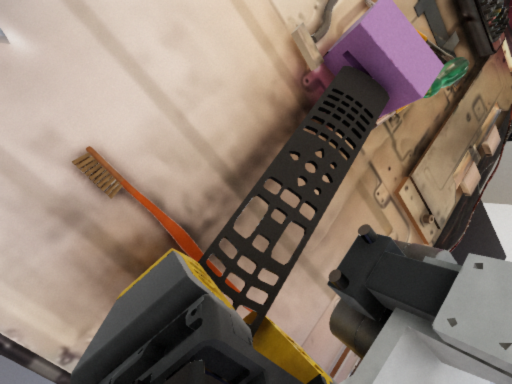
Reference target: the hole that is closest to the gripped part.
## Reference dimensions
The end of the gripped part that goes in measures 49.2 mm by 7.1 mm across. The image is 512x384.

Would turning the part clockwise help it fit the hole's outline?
Yes.

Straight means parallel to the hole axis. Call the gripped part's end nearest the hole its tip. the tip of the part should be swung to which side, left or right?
right

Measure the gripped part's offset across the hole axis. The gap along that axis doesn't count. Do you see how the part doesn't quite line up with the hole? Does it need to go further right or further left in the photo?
It needs to go further left.

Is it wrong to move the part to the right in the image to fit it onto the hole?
Yes

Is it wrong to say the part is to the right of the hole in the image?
No

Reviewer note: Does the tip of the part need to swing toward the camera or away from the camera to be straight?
The tip needs to swing 7° toward the camera.

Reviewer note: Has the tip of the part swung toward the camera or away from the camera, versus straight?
The tip has swung 7° away from the camera.

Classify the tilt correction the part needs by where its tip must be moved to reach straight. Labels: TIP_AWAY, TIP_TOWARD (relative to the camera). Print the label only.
TIP_TOWARD

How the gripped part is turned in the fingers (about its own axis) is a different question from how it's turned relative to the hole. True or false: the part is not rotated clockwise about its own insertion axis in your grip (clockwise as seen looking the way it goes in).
True

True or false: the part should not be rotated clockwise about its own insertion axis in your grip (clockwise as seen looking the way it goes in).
False

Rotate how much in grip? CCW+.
-26°
